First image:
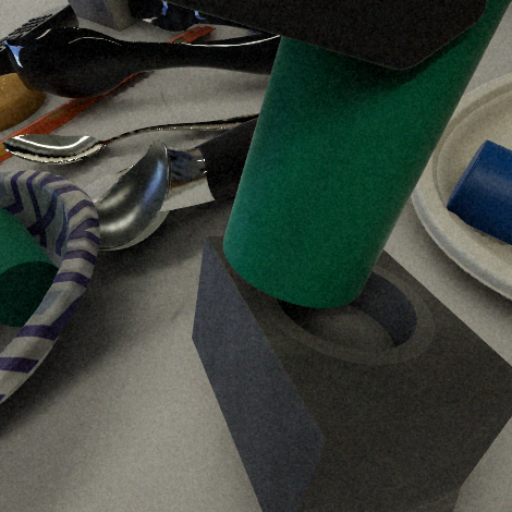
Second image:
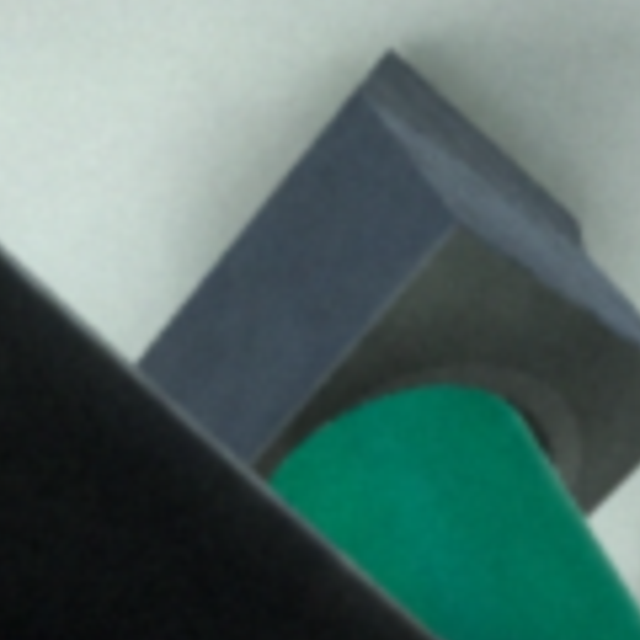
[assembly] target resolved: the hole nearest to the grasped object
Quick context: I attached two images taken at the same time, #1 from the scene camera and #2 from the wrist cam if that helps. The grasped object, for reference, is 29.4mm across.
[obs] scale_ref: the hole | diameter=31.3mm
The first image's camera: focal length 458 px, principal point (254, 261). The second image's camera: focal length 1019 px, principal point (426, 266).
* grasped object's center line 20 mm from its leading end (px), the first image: (328, 171)
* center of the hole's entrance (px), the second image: (428, 500)
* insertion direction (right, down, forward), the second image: [-0.34, -0.52, 0.78]
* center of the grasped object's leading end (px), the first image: (293, 261)

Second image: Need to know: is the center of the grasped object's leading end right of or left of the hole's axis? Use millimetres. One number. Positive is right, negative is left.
-3

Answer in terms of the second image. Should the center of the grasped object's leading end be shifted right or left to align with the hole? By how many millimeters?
3 mm right
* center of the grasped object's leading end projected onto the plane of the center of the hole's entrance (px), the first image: (284, 293)

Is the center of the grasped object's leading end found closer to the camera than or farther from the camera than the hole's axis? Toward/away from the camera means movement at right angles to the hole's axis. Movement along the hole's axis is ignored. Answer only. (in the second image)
closer

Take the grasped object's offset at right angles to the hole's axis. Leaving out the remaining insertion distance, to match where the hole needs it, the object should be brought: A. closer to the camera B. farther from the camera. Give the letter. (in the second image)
B
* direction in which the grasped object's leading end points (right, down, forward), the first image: [-0.27, 0.80, 0.53]
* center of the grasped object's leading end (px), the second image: (394, 492)
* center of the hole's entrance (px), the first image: (344, 298)
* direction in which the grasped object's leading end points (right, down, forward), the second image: [-0.37, -0.59, 0.71]
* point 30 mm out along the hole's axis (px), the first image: (390, 168)
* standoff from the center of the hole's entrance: 8 mm

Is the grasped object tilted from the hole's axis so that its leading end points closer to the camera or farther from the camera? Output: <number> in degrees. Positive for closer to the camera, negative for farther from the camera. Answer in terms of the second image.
6

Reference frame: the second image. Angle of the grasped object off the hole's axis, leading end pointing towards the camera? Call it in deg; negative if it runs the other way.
6

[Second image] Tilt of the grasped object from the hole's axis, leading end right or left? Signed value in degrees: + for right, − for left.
0
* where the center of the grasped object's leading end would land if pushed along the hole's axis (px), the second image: (370, 438)
